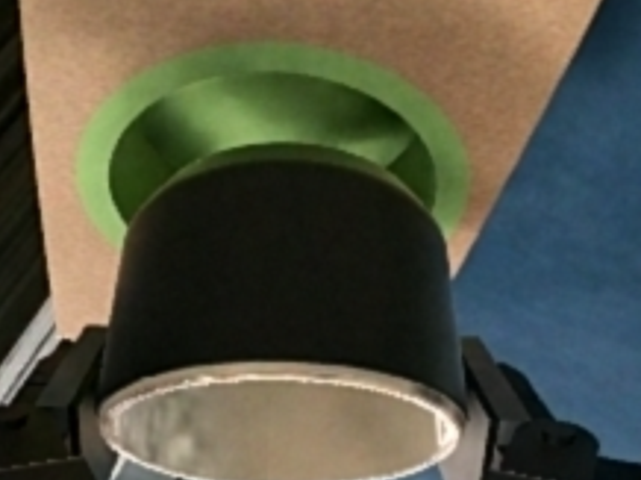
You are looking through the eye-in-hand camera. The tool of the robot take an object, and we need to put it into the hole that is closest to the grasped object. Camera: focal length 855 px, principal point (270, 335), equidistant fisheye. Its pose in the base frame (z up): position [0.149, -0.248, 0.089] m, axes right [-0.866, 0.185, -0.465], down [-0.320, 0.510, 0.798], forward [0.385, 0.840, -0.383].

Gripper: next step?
Tilt the object's back end 6° nearer to the camera, pivoting on its leading end. Shift the object 0.003 m to the left. Then guide it straight in.

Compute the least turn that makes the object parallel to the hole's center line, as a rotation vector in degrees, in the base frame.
[5, 0, 3]

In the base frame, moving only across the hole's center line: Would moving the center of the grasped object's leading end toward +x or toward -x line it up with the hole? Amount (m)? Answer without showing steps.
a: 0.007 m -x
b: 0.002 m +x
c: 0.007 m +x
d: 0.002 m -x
b

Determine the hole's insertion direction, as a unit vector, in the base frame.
[0.44, 0.00, -0.90]
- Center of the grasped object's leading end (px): (285, 221)
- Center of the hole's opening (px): (271, 194)
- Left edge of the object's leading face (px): (151, 218)
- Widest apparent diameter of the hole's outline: 329 px
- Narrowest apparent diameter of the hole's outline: 215 px
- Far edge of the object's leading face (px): (282, 285)
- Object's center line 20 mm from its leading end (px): (283, 321)
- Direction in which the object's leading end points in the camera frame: [0.03, -0.90, 0.43]
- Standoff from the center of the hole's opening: 0.007 m
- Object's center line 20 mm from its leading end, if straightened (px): (282, 315)
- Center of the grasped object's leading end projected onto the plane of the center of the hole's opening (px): (286, 193)
